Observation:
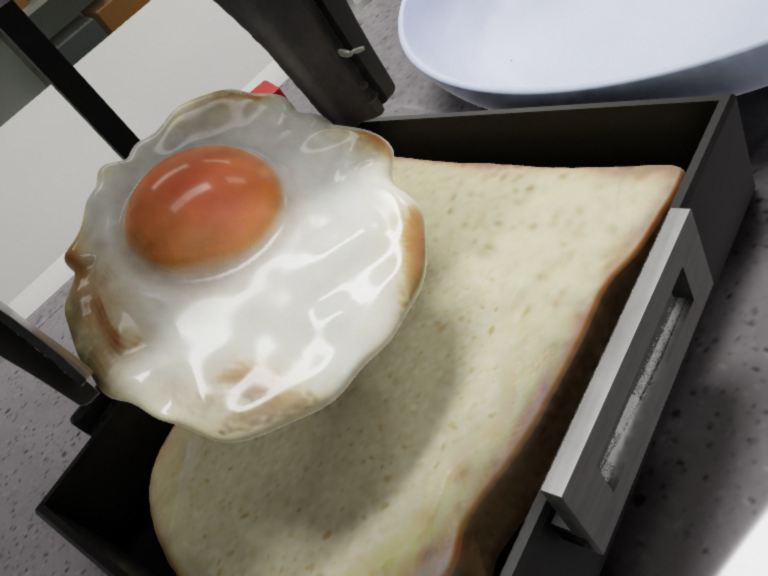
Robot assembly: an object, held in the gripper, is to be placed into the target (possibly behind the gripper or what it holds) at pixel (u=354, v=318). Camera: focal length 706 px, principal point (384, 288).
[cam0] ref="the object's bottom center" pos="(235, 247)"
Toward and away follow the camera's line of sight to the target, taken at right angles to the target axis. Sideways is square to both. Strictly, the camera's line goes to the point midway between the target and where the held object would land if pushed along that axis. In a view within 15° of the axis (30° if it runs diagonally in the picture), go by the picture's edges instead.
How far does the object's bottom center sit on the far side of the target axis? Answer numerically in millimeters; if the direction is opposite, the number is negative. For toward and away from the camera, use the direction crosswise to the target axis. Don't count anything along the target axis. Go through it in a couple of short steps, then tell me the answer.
Bottom at (235, 247), target at (354, 318)
Gap along the axis ≈ 28.2 mm
Pushed straight in, it lands at (299, 317)
Its miss has a component of 37.3 px away from the camera
Scale that way ≈ 2.32 px/mm
Offset = 37.3 / 2.32 = 16.1 mm
Answer: 16.1
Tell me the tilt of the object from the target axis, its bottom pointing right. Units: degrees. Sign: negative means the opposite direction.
-12
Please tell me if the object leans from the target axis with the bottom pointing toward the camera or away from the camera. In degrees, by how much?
16 deg away
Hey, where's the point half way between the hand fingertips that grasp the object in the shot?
(247, 240)
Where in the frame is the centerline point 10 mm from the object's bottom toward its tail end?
(221, 219)
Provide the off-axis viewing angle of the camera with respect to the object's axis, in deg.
47
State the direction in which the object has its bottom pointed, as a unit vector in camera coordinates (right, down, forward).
[0.17, 0.61, 0.77]
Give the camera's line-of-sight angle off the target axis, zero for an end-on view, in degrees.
51
